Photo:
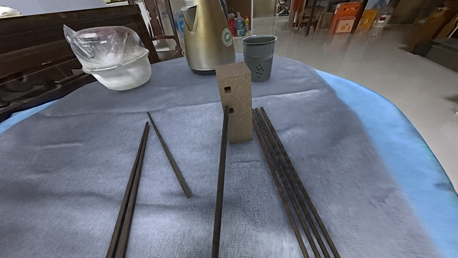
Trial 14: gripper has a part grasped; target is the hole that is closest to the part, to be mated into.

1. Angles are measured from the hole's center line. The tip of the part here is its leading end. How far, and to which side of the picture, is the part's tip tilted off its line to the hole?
13° to the right
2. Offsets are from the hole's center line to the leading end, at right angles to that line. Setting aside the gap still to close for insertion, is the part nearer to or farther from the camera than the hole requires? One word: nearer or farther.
nearer
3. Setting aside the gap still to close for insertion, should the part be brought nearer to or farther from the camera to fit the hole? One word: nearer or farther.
farther
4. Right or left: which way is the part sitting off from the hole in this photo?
left
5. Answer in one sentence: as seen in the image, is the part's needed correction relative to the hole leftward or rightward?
Its needed correction is rightward.
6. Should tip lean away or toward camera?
away
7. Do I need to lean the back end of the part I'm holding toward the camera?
Yes.
